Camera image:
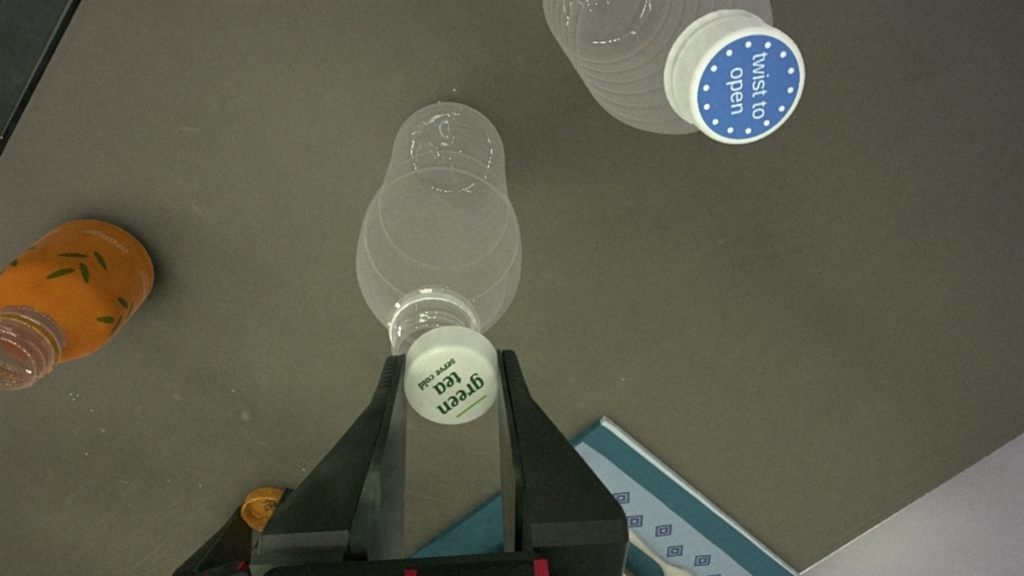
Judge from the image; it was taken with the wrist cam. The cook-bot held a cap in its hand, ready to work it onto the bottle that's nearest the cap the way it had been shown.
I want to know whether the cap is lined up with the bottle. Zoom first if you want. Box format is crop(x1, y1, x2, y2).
crop(330, 270, 530, 470)
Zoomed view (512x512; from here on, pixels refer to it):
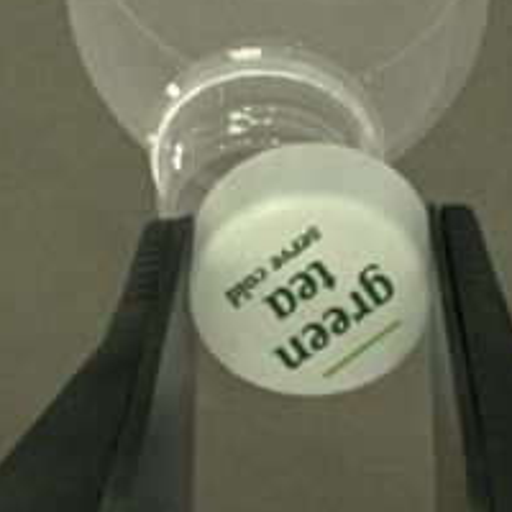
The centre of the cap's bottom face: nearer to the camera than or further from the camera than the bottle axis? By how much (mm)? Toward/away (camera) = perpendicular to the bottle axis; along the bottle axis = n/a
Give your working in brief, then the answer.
Leading end at [313, 245], bottle at [260, 220]
Gap along the axis ≈ 1.3 mm
Pushed straight on, it lands at [313, 239]
Its miss has a component of 16.0 px further from the camera
Scale that way ≈ 6.29 px/mm
Offset = 16.0 / 6.29 = 2.5 mm
Final answer: Further, 2.5 mm
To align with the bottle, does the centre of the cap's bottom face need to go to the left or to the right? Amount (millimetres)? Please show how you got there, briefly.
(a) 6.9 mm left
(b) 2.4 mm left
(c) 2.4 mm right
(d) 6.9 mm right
Leading end at [313, 245], bottle at [260, 220]
Gap along the axis ≈ 1.3 mm
Pushed straight on, it lands at [313, 239]
Its miss has a component of 54.1 px to the right
Scale that way ≈ 7.84 px/mm
Offset = 54.1 / 7.84 = 6.9 mm
Final answer: a
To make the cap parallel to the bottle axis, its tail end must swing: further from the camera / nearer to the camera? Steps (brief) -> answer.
If it were straight, the cap would be seen about 37° from end-on
It's seen about 33° from end-on
Its tail end leans 37 - 33 = 4° nearer to the camera, so its leading end points further from the camera
Final answer: Further
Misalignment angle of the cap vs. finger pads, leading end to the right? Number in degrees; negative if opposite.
0
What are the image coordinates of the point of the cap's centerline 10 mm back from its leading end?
[312, 290]
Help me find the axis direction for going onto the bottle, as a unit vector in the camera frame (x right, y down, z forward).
[-0.06, -0.51, 0.86]
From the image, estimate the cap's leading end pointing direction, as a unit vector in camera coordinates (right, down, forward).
[-0.07, -0.43, 0.90]
